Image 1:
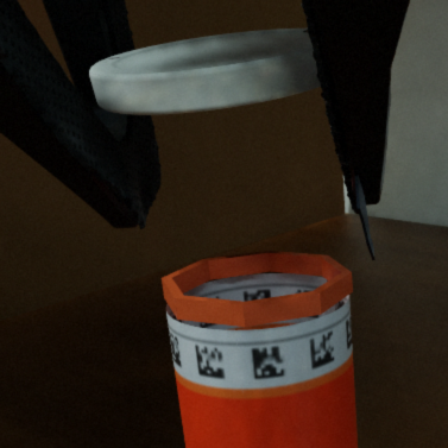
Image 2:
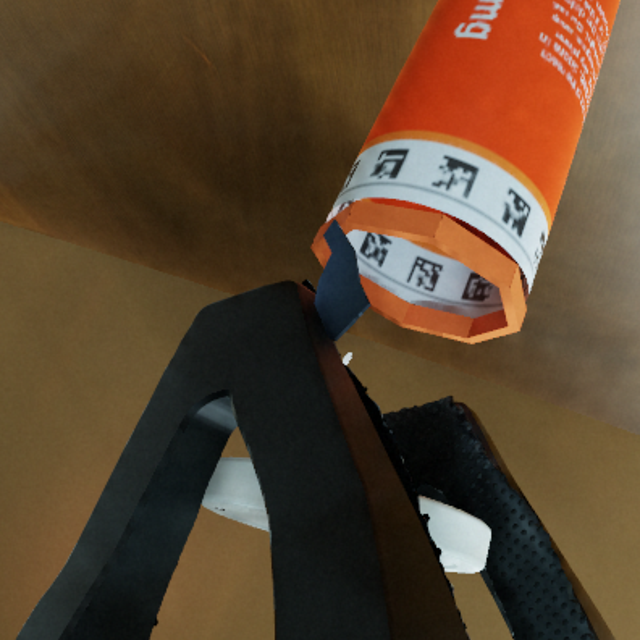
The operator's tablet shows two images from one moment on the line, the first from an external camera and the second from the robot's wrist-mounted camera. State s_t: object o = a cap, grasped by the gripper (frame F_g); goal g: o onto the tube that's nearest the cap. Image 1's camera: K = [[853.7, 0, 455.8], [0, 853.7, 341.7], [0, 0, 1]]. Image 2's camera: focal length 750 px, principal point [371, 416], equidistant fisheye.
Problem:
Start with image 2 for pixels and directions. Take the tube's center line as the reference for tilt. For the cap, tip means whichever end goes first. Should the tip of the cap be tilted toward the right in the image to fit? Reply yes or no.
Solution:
yes
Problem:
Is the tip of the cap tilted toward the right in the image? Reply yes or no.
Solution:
no
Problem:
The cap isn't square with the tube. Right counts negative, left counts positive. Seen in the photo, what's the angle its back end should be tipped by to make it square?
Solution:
8°
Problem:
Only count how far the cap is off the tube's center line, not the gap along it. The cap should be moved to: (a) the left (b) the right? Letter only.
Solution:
a
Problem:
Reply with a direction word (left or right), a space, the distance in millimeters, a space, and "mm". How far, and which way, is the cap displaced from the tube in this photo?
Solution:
right 2.2 mm
